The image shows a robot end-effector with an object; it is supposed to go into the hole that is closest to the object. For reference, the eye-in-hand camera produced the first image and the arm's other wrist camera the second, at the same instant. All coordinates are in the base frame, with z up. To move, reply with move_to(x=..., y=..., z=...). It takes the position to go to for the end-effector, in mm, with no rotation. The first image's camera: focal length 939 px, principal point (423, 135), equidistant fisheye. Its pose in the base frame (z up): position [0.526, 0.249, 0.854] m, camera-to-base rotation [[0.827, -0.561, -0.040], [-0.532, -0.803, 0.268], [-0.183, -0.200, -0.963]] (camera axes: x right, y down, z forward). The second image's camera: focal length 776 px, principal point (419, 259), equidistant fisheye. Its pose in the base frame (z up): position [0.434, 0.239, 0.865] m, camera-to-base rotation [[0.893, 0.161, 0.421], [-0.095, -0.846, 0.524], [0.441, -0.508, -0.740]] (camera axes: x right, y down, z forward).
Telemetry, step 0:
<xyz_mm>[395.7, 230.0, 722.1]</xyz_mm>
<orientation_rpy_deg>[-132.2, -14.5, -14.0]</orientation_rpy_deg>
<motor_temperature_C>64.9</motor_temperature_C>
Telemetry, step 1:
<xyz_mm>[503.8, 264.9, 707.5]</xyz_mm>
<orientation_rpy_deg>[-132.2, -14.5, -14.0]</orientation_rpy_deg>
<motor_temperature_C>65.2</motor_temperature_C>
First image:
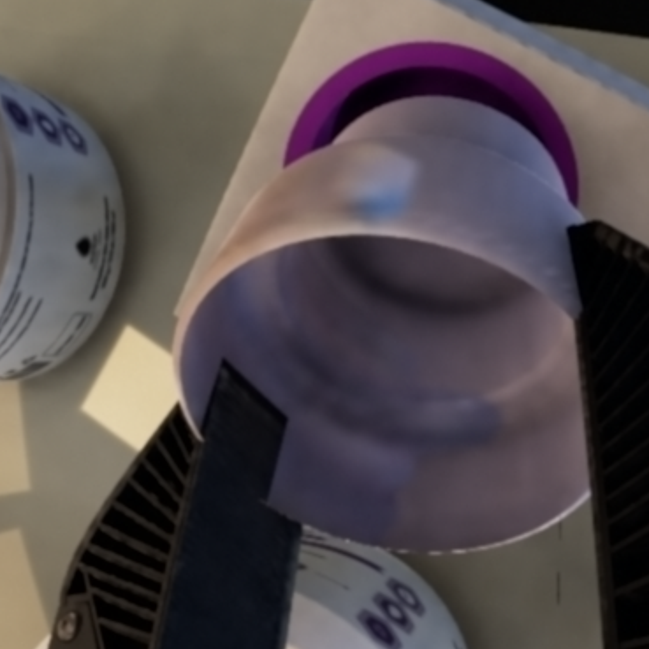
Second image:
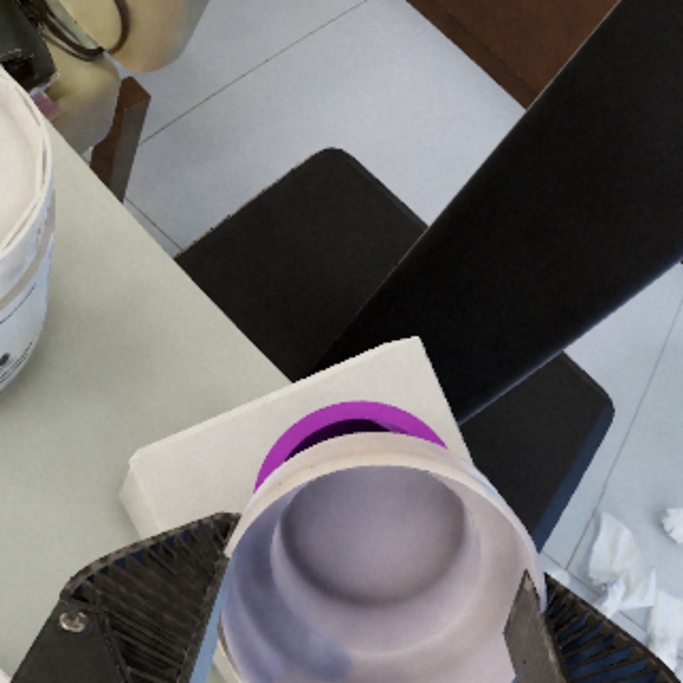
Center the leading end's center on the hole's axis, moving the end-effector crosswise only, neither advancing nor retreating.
move_to(x=501.9, y=267.3, z=708.2)
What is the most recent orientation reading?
[-132.2, -14.5, -14.0]
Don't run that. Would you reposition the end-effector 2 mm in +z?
move_to(x=503.8, y=264.9, z=709.5)
